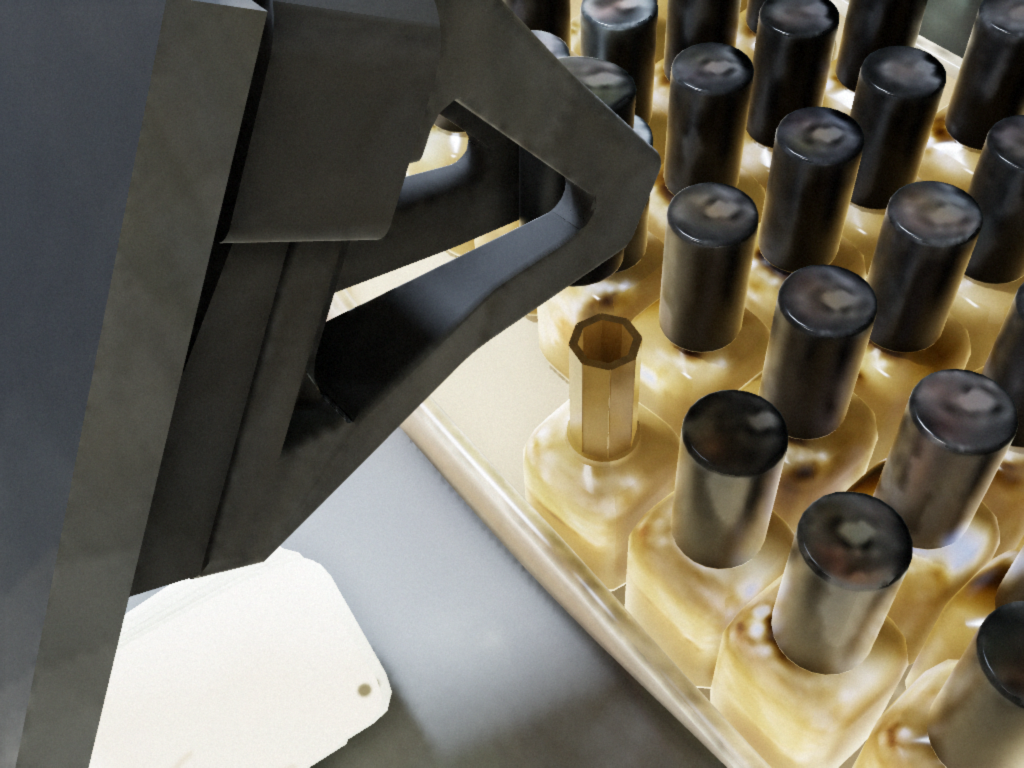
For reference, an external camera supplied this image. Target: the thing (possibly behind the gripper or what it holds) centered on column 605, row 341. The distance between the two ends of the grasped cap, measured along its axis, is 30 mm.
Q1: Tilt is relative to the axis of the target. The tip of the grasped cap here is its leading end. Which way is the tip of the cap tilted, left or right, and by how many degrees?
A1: Left, 2.2 degrees
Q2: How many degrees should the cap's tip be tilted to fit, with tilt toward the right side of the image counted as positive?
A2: 2.2°
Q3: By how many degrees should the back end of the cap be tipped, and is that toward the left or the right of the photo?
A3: 2.2°, toward the left.
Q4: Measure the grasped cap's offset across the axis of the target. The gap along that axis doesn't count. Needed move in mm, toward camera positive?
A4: 3.3 mm
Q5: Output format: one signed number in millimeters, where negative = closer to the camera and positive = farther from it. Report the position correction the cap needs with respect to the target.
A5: -3.3
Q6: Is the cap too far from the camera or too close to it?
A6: Too far from the camera, by 3.3 mm.
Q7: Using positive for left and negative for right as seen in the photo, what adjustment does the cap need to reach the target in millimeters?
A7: -5.3 mm
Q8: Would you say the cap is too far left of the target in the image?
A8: Yes
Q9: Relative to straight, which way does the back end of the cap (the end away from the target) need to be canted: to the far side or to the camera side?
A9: Camera side
